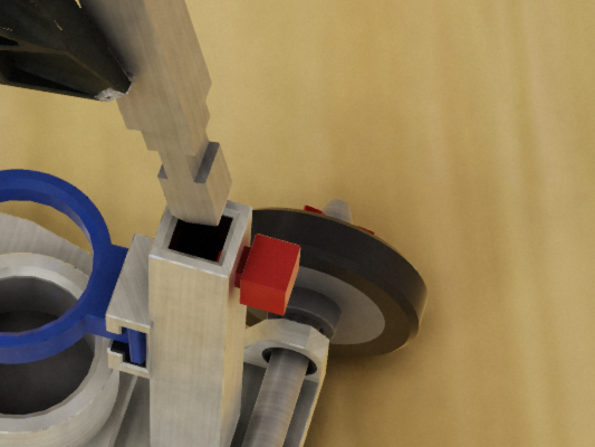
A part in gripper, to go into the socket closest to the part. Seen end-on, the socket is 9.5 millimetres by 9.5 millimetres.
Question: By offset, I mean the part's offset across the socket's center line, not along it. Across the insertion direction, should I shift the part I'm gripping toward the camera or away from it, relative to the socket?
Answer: I should shift it toward the camera.
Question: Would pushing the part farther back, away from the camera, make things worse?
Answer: Yes
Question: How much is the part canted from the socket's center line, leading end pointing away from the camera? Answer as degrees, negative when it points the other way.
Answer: -9
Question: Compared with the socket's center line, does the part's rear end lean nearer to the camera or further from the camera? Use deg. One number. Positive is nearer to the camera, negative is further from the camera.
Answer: -9
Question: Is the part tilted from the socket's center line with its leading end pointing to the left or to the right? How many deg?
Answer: right, 13 deg
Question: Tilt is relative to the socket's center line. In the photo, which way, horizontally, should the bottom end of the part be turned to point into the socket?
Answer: Left
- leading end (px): (206, 210)
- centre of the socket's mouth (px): (200, 230)
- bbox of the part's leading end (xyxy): [181, 191, 231, 229]
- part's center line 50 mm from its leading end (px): (143, 32)
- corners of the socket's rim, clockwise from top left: (181, 198), (236, 213), (219, 262), (164, 247)
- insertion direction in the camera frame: [-0.06, 0.50, 0.87]
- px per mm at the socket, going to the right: 5.6
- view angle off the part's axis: 38 deg
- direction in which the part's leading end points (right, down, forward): [0.17, 0.62, 0.77]
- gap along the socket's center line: 3 mm
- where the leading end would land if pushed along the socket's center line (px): (206, 218)
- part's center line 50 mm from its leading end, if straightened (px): (210, 70)
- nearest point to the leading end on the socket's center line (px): (200, 223)
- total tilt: 16 deg
